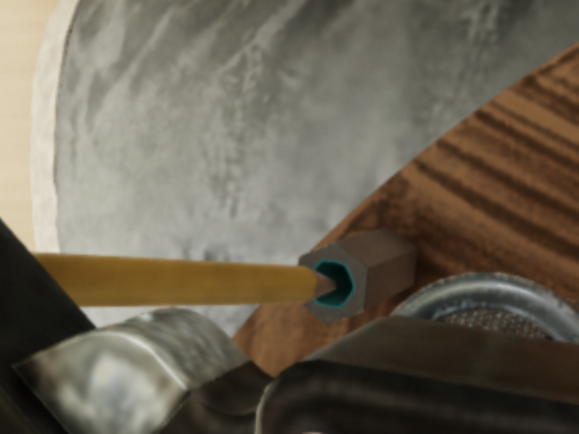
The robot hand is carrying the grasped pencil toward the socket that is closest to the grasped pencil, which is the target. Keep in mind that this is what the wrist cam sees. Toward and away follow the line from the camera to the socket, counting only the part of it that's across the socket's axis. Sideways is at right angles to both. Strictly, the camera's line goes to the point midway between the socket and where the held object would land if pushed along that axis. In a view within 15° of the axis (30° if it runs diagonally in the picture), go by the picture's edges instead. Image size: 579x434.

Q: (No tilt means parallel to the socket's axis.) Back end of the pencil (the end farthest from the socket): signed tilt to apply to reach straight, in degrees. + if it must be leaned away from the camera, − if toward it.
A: -4°

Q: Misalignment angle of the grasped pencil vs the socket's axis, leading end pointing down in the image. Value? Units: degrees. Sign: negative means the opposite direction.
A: +9

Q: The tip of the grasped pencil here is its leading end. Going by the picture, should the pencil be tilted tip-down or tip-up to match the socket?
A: tip-up

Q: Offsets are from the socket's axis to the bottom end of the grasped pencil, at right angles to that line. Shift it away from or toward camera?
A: Away

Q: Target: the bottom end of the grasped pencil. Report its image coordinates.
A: (337, 285)

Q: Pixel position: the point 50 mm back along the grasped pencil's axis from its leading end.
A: (211, 283)

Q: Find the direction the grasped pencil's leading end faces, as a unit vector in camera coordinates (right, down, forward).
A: [0.45, 0.17, 0.88]

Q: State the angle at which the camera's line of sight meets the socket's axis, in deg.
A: 19 deg

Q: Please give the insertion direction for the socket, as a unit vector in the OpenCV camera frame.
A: [0.33, 0.06, 0.94]

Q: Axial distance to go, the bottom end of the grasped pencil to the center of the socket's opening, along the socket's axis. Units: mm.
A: 3 mm

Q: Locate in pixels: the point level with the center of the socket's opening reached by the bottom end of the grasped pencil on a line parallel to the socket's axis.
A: (342, 283)
